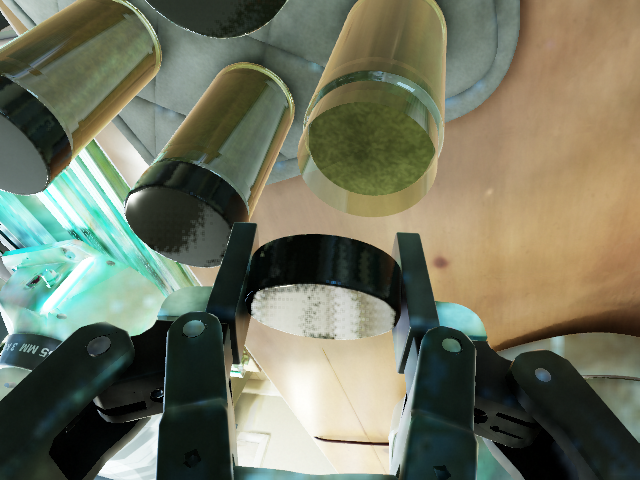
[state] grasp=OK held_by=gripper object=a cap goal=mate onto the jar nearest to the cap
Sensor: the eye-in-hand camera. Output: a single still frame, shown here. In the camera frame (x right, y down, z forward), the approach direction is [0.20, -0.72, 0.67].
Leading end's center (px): (325, 272)
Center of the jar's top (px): (369, 148)
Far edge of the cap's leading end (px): (318, 299)
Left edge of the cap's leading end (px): (251, 263)
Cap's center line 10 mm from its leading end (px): (322, 303)
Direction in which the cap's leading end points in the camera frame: [0.10, -0.86, 0.50]
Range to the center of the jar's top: 13.2 cm
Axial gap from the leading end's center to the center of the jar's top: 30 mm
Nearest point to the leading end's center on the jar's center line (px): (354, 216)
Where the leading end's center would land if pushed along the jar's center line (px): (342, 204)
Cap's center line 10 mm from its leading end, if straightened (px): (318, 299)
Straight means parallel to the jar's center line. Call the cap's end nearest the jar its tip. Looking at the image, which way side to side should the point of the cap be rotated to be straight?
Right
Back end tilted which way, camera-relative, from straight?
Away from the camera.
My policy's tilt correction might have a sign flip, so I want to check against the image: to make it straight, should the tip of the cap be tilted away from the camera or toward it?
The tip should be tilted away from the camera.
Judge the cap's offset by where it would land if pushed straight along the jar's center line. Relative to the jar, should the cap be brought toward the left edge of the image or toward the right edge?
It should be brought toward the right edge.
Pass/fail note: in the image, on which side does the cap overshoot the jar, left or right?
Left
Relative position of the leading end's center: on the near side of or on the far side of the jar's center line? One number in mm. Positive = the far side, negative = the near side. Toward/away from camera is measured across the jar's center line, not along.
25
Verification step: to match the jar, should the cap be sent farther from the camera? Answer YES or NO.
NO
